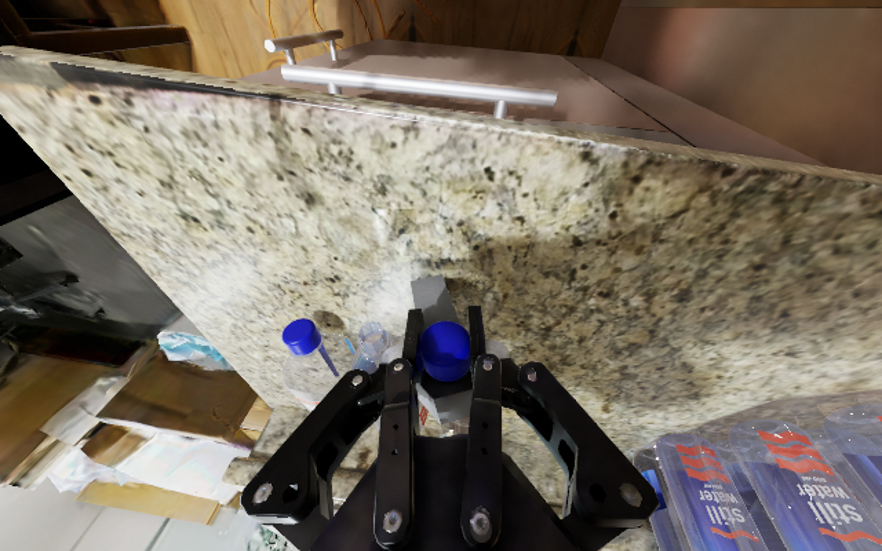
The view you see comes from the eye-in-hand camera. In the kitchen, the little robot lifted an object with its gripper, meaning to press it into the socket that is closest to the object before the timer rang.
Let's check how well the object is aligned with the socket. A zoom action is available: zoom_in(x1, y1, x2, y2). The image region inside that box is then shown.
zoom_in(390, 300, 530, 440)
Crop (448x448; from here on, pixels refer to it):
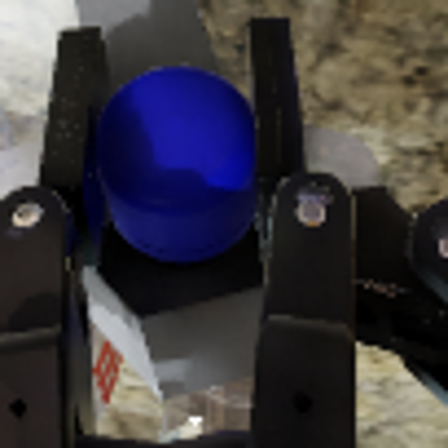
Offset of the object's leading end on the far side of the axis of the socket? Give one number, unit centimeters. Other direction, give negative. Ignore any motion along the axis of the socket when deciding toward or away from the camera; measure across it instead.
-0.15
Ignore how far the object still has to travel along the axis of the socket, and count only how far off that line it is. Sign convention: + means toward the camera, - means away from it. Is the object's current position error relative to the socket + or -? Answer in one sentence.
The error is +.
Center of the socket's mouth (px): (183,185)
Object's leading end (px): (184,187)
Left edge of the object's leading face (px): (108,201)
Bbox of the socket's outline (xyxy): [98, 112, 270, 269]
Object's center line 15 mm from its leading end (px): (176,144)
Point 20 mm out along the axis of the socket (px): (172,124)
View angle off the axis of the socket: 31.2°
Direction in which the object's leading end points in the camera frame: [0.11, 0.71, 0.70]
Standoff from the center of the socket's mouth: 0.19 cm
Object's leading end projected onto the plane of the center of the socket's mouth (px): (185,192)
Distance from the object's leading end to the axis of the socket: 0.15 cm
